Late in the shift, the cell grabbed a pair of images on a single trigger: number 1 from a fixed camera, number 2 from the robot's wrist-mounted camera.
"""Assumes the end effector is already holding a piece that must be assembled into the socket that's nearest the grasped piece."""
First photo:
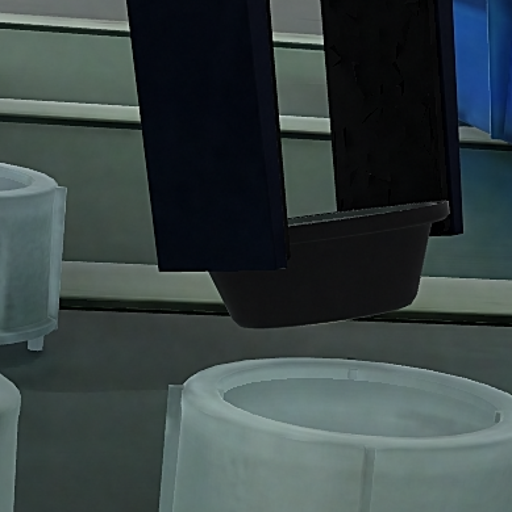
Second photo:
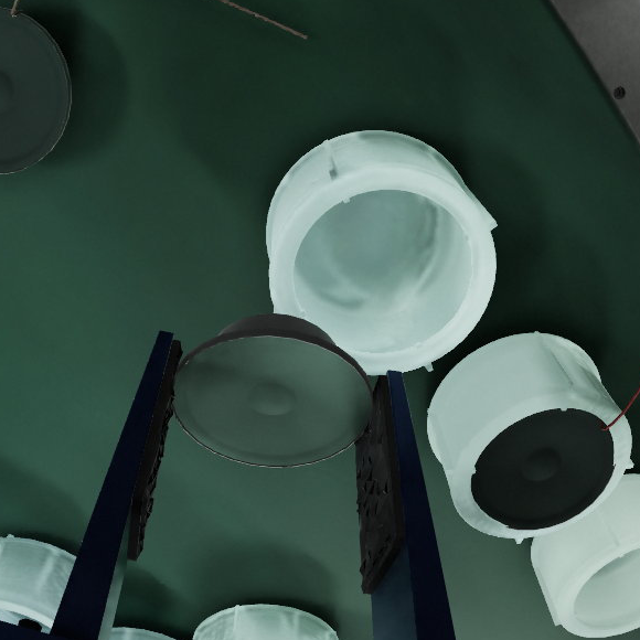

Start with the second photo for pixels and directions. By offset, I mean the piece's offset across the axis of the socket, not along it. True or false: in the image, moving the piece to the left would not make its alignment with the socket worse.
False
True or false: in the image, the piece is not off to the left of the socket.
False
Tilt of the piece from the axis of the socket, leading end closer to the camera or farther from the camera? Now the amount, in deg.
closer, 15°
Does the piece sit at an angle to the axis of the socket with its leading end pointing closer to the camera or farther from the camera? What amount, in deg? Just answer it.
closer, 15°
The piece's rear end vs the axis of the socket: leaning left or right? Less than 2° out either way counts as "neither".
left
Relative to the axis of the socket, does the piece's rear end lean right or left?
left
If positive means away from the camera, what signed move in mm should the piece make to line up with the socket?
-17.1 mm
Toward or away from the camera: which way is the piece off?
Away from the camera
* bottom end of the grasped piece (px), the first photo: [326, 320]
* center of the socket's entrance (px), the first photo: [360, 398]
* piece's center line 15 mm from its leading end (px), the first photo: [316, 242]
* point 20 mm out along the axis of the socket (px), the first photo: [371, 287]
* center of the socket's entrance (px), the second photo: [385, 277]
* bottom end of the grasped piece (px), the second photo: [275, 355]
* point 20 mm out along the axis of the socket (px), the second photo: [394, 309]
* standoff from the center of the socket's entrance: 6.0 mm
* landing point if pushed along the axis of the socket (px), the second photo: [276, 344]
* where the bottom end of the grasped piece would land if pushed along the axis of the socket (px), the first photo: [323, 351]
